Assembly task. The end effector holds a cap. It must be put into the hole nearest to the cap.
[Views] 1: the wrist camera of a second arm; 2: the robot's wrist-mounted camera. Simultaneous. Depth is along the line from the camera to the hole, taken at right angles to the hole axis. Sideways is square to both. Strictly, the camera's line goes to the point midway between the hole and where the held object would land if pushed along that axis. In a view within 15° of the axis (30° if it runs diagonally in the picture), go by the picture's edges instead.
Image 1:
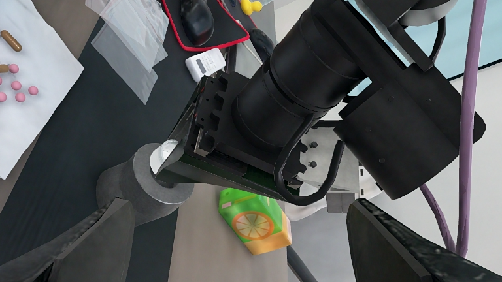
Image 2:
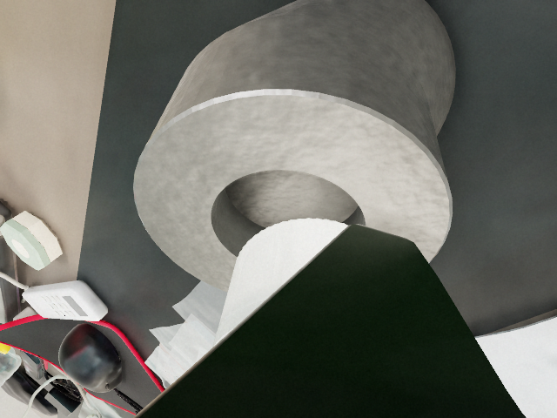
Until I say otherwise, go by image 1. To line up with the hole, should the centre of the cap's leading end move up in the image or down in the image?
Down
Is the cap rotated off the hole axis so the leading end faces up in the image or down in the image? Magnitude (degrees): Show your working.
Leading end at (164, 165)
10 mm back along its center line: (169, 160)
If it were straight, that would be at (169, 159)
The difference has a component of 0.9 px down in the image
At about 1.12 px/mm, that's 0.9 / 1.12 = 0.8 mm
Its tail end leans asin(0.8 / 10) = 5° that way, so its leading end points up in the image
Answer: Up, 5 degrees
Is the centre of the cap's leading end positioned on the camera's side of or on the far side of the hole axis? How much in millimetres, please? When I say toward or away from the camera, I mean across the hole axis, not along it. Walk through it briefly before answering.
Image 1: leading end at (164, 165), hole at (165, 172)
Image 2: leading end at (313, 274), hole at (287, 229)
Let g be the gap along the axis, d the offset away from image 1's camera, and s the offset downward in image 1
s ≈ -5.7 mm
In image 1 it looks 3.7 mm out along the axis: 0.69 g + 0.72 d + 0.01 s = 3.7
In image 2 it looks 6.2 mm across the axis (right is positive): -0.74 d - 0.67 s = 6.2
Solving: g = 8.8 mm, d = -3.2 mm
Answer: Camera's side, 3.2 mm
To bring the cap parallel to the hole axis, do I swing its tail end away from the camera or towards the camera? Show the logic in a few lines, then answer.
Leading end at (164, 165)
10 mm back along its center line: (169, 160)
If it were straight, that would be at (169, 159)
The difference has a component of 0.6 px towards the camera
At about 0.8 px/mm, that's 0.6 / 0.8 = 0.7 mm
Its tail end leans asin(0.7 / 10) = 4° that way, so its leading end points away from the camera
Answer: Away
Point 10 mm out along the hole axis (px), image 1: (171, 167)
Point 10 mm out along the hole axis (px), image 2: (282, 269)
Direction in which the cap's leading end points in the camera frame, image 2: [0.10, -0.65, 0.75]
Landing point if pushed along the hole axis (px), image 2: (315, 239)
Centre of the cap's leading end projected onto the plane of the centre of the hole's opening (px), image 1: (159, 169)
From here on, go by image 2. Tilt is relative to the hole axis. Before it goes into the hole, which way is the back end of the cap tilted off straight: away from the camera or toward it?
The back end is tilted 6° toward the camera.
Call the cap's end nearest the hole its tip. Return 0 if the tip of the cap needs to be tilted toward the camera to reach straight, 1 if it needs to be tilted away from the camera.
0
